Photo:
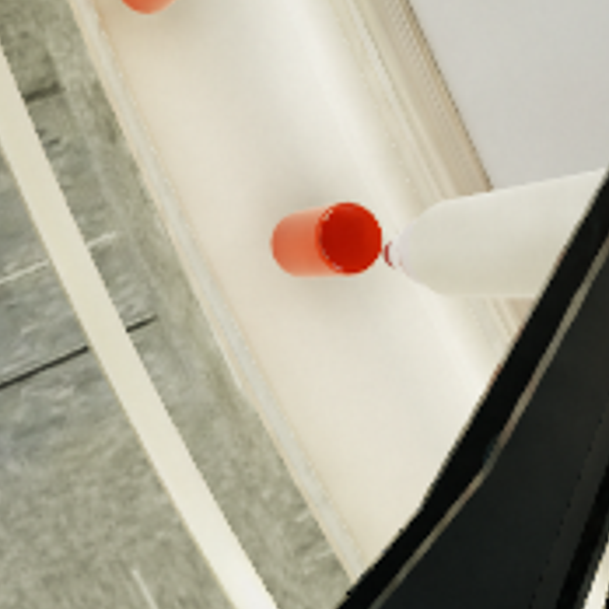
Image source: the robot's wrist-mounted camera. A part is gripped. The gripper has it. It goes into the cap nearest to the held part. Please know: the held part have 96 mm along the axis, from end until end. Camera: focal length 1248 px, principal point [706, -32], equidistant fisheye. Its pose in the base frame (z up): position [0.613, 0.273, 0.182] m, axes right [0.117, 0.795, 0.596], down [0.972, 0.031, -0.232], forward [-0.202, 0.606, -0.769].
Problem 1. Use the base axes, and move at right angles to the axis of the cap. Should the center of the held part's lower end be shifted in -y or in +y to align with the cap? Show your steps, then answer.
Move down in the image ≈ -2.7 mm, along [1.00, 0.03, 0.00]
Move away from the camera ≈ 3.6 mm, along [-0.03, 1.00, 0.00]
y: -2.7 × 0.03 + 3.6 × 1.0 = 3.5 mm
=> +y

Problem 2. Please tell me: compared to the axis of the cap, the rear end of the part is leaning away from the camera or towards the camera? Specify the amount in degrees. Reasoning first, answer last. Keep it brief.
Leading end at [388, 254]
30 mm back along its center line: [491, 245]
If it were straight, that would be at [496, 245]
The difference has a component of 5.6 px towards the camera
At about 8.53 px/mm, that's 5.6 / 8.53 = 0.7 mm
Its rear end leans asin(0.7 / 30) = 1° that way, so its leading end points away from the camera
=> towards, 1 degree

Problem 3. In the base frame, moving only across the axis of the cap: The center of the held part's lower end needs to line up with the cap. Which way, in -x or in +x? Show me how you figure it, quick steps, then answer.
Move down in the image ≈ -2.7 mm, along [1.00, 0.03, 0.00]
Move away from the camera ≈ 3.6 mm, along [-0.03, 1.00, 0.00]
x: -2.7 × 1.0 + 3.6 × -0.03 = -2.8 mm
=> -x

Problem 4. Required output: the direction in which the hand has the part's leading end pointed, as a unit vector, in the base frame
[0.00, 0.02, -1.00]

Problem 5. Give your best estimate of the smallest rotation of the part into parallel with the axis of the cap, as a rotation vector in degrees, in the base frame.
[-1, 0, 0]

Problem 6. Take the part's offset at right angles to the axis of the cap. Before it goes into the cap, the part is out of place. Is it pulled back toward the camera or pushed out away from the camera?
Pulled back

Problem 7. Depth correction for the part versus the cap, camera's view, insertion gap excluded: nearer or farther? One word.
farther

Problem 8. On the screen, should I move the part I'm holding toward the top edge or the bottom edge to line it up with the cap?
top
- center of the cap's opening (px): [349, 238]
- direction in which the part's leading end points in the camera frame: [-0.58, 0.23, 0.78]
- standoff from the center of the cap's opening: 22.6 mm
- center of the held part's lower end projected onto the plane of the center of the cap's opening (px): [328, 259]
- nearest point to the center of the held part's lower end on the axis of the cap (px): [411, 230]
